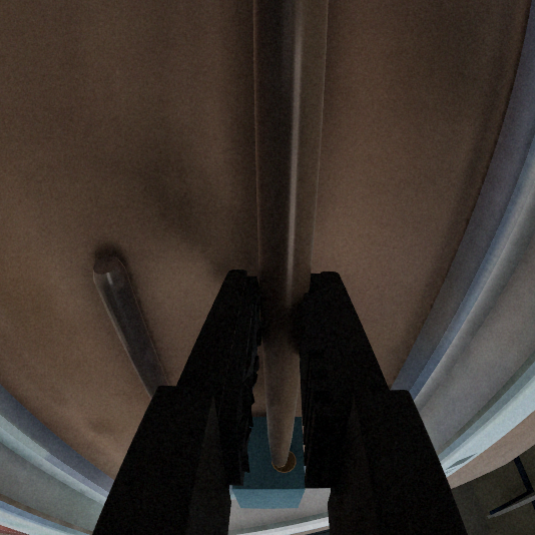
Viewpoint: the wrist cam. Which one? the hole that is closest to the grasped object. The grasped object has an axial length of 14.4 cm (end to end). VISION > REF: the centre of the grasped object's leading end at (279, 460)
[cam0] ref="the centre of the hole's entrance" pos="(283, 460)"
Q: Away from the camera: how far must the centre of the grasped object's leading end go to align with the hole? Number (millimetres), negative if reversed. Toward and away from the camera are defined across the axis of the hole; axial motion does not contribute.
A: 3

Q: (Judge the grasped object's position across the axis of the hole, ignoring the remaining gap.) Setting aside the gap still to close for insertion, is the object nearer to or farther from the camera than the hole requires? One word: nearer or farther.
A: nearer

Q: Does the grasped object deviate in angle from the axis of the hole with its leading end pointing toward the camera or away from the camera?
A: toward

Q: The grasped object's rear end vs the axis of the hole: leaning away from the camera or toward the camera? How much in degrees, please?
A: away, 5°

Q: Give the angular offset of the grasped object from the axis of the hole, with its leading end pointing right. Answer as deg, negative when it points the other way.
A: 1

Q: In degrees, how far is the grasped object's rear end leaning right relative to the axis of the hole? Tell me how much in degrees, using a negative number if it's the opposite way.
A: -1
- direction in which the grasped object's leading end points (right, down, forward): [-0.01, 0.73, 0.68]
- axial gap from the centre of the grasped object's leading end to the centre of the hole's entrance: 9 mm
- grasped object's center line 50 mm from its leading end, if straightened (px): (283, 396)
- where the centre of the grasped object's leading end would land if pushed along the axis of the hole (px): (278, 467)
